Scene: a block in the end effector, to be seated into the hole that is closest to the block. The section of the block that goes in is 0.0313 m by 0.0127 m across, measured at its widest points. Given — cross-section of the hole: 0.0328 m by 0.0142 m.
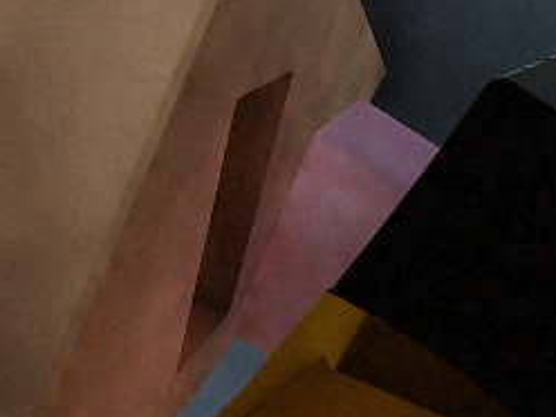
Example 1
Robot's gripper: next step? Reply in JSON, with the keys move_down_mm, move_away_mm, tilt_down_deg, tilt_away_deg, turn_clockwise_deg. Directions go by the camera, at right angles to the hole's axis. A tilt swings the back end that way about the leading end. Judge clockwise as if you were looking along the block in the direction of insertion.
{"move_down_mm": 2.9, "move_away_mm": -5.9, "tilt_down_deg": -10, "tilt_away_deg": 2, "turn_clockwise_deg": 7}
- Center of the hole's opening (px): [232, 228]
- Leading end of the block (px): [289, 221]
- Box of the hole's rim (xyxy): [171, 60, 296, 384]
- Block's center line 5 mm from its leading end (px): [327, 246]
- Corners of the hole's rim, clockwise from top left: [236, 99], [296, 60], [229, 312], [171, 384]
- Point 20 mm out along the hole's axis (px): [414, 304]
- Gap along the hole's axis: 4 mm
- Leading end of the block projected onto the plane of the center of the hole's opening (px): [255, 207]
